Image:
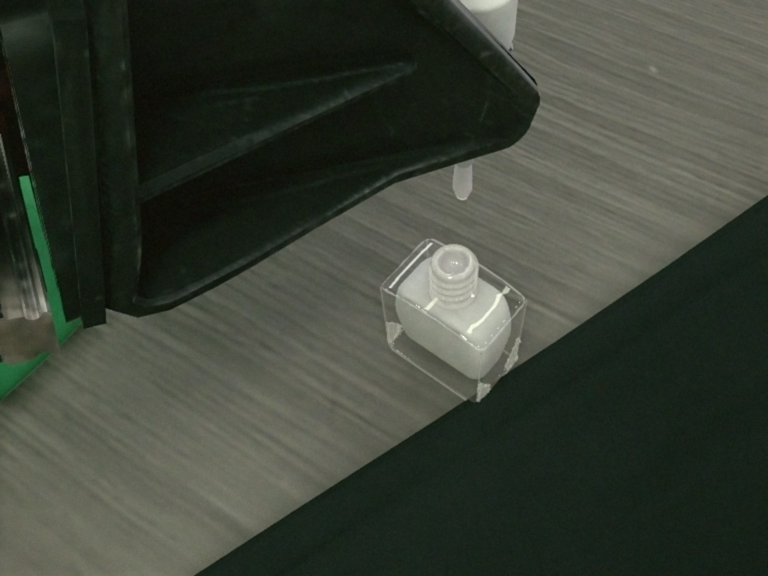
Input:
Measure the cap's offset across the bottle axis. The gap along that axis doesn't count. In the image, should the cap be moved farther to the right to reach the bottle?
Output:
No
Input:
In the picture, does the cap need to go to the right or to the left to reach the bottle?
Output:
It needs to go to the left.
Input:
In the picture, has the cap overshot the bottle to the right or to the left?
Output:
It has overshot to the right.
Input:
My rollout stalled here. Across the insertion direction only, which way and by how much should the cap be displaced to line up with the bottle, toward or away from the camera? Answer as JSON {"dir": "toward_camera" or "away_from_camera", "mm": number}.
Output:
{"dir": "toward_camera", "mm": 4.4}
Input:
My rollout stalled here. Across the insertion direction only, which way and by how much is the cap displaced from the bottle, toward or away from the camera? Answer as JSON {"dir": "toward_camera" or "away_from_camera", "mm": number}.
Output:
{"dir": "away_from_camera", "mm": 4.4}
